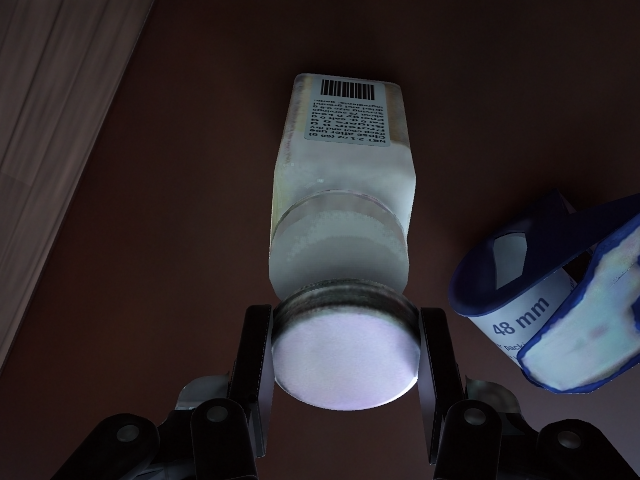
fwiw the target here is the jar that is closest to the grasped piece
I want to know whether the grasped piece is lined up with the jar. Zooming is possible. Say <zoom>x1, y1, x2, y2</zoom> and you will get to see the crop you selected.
<zoom>110, 130, 460, 480</zoom>
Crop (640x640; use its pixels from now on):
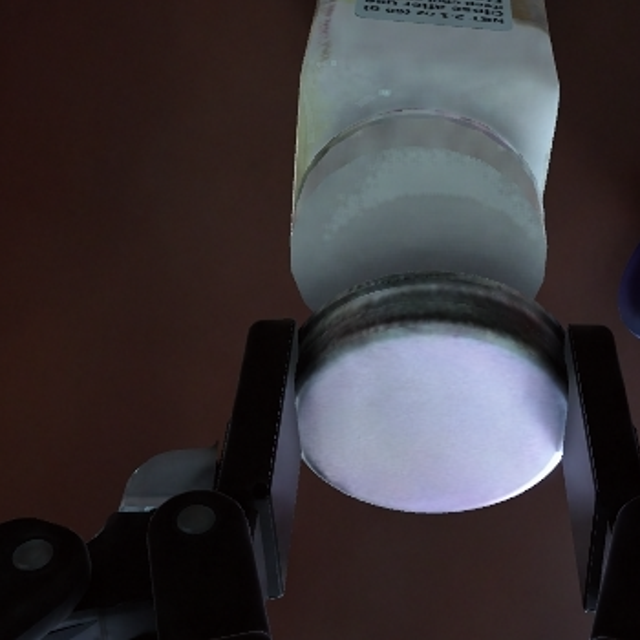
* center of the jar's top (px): (417, 258)
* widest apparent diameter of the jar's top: 258 px
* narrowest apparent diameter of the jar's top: 212 px
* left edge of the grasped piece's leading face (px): (286, 371)
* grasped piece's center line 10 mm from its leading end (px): (430, 424)
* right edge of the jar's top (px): (547, 261)
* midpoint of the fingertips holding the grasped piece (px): (431, 358)
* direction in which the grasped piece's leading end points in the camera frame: [0.03, -0.64, 0.77]
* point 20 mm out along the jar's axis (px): (415, 340)
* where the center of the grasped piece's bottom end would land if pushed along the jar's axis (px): (431, 355)

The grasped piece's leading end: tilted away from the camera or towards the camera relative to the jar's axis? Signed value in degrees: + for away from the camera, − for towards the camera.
-8

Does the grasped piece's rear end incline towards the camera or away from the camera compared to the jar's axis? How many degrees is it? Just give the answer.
away, 8 degrees

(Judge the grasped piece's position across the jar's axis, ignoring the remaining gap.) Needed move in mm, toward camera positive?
18 mm

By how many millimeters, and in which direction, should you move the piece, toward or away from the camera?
18 mm toward the camera
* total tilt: 8 degrees
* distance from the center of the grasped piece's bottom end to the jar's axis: 18 mm
